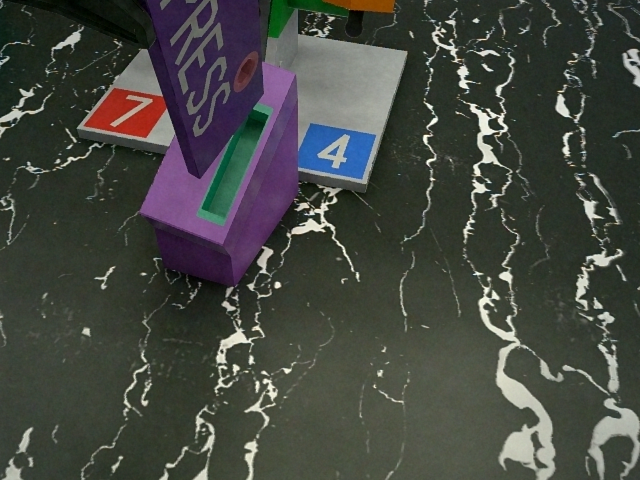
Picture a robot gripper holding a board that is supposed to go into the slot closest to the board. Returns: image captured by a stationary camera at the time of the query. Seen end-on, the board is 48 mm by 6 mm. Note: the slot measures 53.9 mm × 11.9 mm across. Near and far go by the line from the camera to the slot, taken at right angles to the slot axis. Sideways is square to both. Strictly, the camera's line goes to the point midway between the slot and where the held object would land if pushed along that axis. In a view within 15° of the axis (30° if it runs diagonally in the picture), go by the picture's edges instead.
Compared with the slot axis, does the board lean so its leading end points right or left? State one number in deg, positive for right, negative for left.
-5

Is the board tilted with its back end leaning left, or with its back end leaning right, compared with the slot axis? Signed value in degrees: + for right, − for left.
5

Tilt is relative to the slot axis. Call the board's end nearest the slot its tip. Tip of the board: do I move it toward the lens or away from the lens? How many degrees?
Away from the lens, 7°

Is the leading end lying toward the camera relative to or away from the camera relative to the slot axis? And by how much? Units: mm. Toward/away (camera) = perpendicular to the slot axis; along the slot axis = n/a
1.4 mm away

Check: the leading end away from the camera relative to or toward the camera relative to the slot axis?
away

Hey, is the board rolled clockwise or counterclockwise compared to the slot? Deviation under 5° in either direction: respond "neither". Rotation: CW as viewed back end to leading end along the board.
clockwise

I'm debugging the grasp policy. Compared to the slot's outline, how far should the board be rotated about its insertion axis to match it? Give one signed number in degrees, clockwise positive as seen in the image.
-10°

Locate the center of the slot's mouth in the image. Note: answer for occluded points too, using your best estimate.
x=235, y=161

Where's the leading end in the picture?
x=227, y=132

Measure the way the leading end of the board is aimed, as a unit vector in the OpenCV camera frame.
[-0.05, 0.33, 0.94]

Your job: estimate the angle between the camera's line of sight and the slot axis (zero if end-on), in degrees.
19

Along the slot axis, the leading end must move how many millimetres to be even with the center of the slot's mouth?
33.6 mm

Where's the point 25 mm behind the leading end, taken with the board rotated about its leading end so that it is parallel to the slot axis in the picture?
x=218, y=108

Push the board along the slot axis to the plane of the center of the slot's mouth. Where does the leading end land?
x=236, y=157
